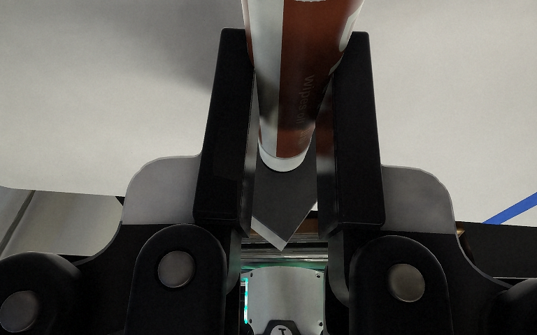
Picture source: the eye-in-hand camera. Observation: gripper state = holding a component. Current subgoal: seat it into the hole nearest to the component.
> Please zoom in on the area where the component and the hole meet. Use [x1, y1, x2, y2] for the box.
[140, 0, 360, 220]
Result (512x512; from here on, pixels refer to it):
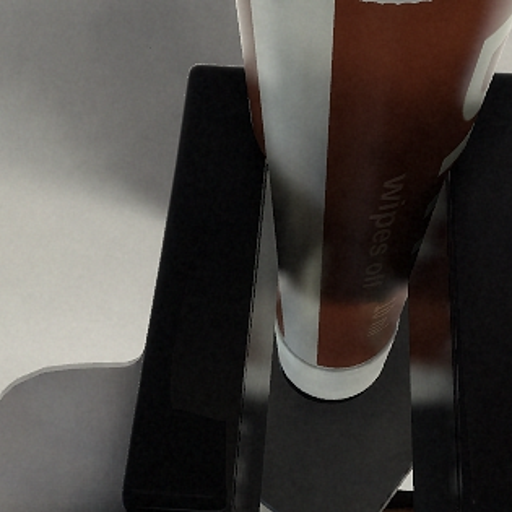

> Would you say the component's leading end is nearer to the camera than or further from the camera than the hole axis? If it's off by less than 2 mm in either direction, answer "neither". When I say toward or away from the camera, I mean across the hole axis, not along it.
nearer

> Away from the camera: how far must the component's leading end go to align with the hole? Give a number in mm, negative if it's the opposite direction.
3.6

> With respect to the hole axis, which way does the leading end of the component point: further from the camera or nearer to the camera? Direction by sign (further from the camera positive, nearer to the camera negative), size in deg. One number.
6

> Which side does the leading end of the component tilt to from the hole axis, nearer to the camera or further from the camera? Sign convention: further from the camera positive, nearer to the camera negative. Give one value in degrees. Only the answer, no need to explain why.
6

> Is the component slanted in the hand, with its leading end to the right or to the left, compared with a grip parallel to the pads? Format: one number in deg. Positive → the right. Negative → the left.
0
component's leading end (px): x=332, y=347
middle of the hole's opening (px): x=329, y=355
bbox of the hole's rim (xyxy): [278, 309, 381, 403]
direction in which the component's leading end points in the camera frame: [0.01, 0.24, 0.97]
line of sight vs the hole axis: 23°
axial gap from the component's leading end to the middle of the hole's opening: 11.7 mm
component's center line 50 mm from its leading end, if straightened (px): x=354, y=143
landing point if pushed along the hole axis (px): x=329, y=373
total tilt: 6°
